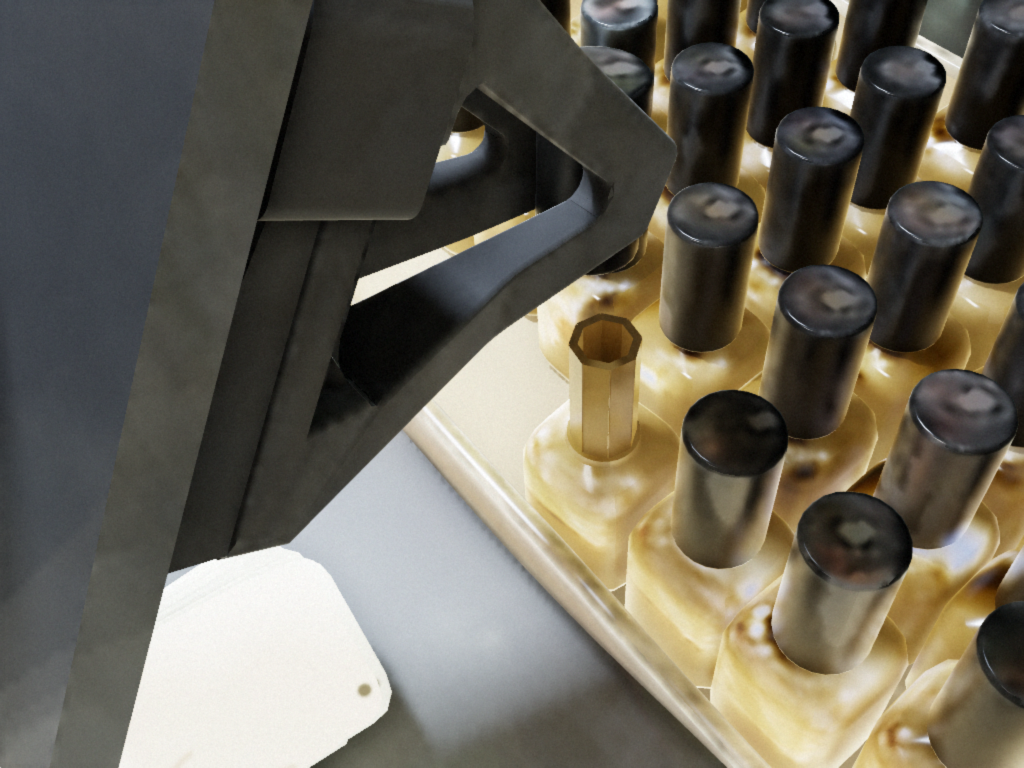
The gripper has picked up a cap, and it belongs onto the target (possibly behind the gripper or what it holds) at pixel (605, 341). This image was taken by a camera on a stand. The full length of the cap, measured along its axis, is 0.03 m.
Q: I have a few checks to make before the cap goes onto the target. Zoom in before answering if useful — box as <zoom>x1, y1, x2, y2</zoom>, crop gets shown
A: <zoom>460, 110, 760, 410</zoom>
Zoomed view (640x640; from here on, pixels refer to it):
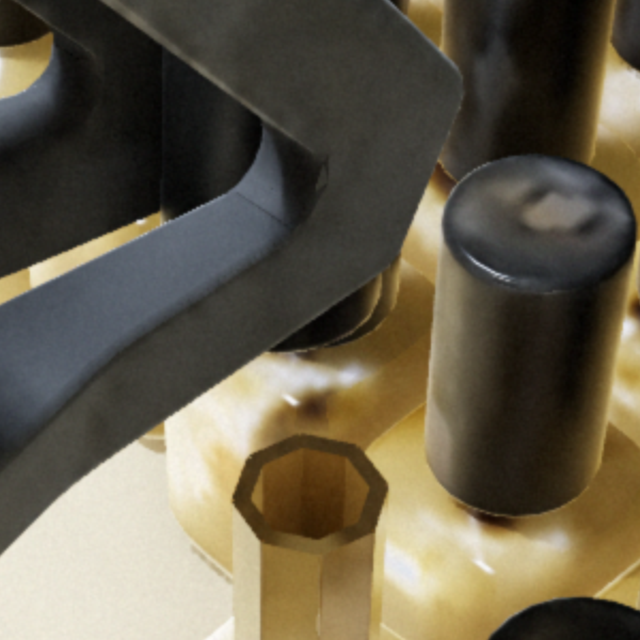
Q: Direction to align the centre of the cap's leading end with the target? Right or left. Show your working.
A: Lower end at (270, 290), target at (310, 493)
Gap along the axis ≈ 16.3 mm
Pushed straight on, it lands at (270, 438)
Its miss has a component of 40.8 px left
Scale that way ≈ 13.18 px/mm
Offset = 40.8 / 13.18 = 3.1 mm
Final answer: right
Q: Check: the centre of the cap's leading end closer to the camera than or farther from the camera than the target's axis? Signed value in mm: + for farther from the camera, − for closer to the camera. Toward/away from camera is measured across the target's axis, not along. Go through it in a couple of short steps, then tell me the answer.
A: Lower end at (270, 290), target at (310, 493)
Gap along the axis ≈ 16.3 mm
Pushed straight on, it lands at (270, 438)
Its miss has a component of 55.2 px farther from the camera
Scale that way ≈ 10.12 px/mm
Offset = 55.2 / 10.12 = 5.5 mm
Final answer: 5.5
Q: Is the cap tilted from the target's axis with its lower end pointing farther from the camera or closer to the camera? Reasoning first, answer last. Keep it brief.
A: If it were straight, the cap would be seen about 44° from end-on
It's seen about 53° from end-on
Its upper end leans 53 - 44 = 9° farther from the camera, so its lower end points closer to the camera
Final answer: closer
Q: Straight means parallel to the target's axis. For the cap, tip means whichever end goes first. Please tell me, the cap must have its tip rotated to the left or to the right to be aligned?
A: To the right.
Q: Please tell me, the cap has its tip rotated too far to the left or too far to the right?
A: Too far to the left.
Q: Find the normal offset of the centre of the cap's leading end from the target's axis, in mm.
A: 6.3 mm
